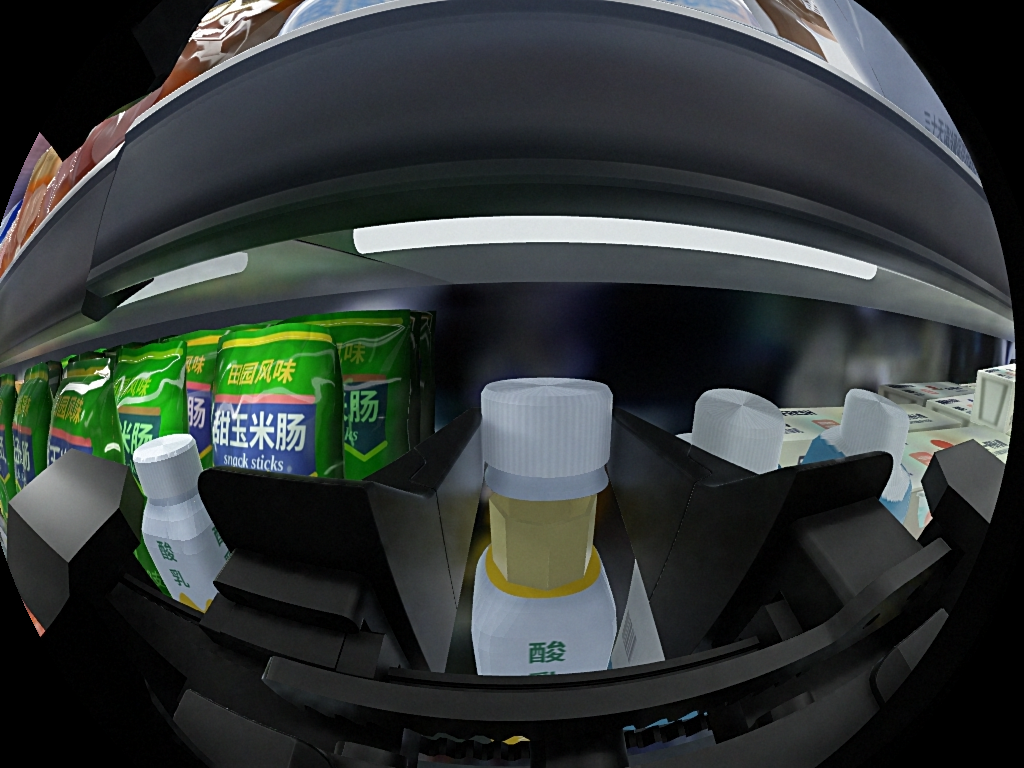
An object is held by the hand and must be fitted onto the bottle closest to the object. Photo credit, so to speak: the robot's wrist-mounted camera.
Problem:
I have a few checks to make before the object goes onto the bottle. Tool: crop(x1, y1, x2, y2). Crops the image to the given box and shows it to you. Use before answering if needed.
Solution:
crop(440, 320, 680, 560)
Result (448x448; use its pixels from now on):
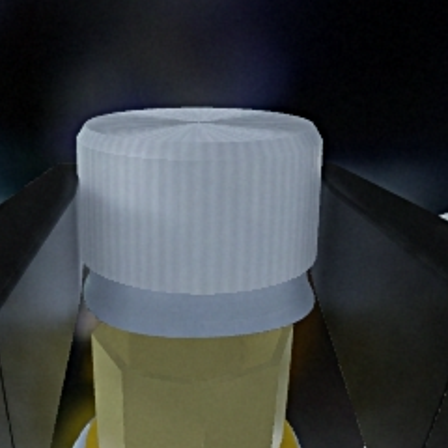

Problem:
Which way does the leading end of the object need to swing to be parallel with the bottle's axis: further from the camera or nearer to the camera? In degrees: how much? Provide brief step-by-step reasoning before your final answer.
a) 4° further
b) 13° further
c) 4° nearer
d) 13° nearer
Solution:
If it were straight, the object would be seen about 64° from end-on
It's seen about 68° from end-on
Its top leans 68 - 64 = 4° further from the camera, so its leading end points nearer to the camera
Answer: a

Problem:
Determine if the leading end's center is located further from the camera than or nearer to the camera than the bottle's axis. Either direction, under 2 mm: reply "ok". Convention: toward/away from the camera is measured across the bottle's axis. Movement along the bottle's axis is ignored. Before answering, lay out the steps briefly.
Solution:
Leading end at (197, 287), bottle at (193, 330)
Gap along the axis ≈ 5.0 mm
Pushed straight on, it lands at (197, 314)
Its miss has a component of 16.3 px further from the camera
Scale that way ≈ 3.06 px/mm
Offset = 16.3 / 3.06 = 5.3 mm
Answer: Further

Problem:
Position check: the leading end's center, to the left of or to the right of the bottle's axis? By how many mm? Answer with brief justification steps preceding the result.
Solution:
Leading end at (197, 287), bottle at (193, 330)
Gap along the axis ≈ 5.0 mm
Pushed straight on, it lands at (197, 314)
Its miss has a component of 3.1 px to the right
Scale that way ≈ 6.34 px/mm
Offset = 3.1 / 6.34 = 0.5 mm
Answer: Right, 0.5 mm
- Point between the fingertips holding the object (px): (183, 194)
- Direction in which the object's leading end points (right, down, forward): [0.01, 0.99, 0.14]
